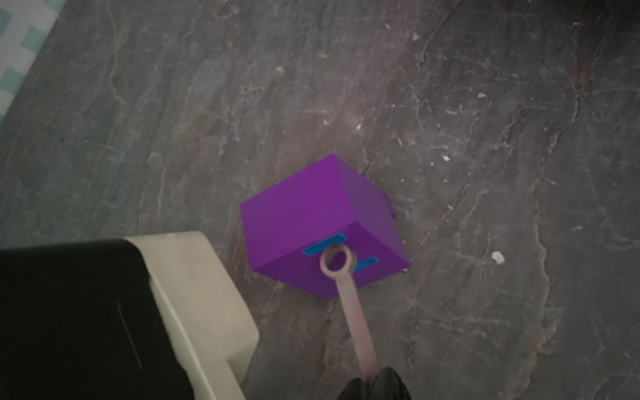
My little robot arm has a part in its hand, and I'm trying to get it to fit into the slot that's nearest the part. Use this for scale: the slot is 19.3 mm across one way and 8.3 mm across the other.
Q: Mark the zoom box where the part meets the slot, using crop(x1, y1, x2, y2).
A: crop(240, 230, 410, 400)
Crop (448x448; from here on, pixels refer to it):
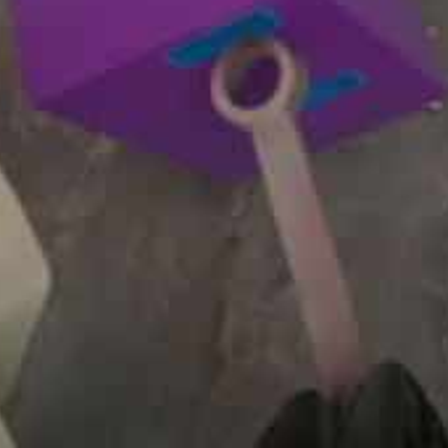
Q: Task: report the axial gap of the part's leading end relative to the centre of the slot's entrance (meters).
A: 0.0007 m
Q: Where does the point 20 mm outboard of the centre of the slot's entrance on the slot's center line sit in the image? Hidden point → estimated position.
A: x=251, y=143
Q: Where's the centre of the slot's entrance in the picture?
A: x=222, y=38
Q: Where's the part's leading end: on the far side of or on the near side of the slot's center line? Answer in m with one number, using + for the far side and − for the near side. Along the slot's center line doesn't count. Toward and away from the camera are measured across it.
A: 0.0016
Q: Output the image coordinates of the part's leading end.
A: x=246, y=39
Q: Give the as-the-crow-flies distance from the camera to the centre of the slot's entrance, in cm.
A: 19.6 cm
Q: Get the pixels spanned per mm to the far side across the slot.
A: 2.4
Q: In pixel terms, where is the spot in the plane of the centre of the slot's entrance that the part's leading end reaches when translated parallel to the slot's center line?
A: x=245, y=36
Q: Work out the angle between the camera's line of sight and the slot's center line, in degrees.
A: 65°
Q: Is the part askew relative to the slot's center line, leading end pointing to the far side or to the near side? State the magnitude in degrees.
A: Far side, 1°
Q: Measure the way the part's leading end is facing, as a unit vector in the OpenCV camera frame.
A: [-0.25, -0.81, 0.53]
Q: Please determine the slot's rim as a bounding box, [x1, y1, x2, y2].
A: [165, 9, 279, 66]
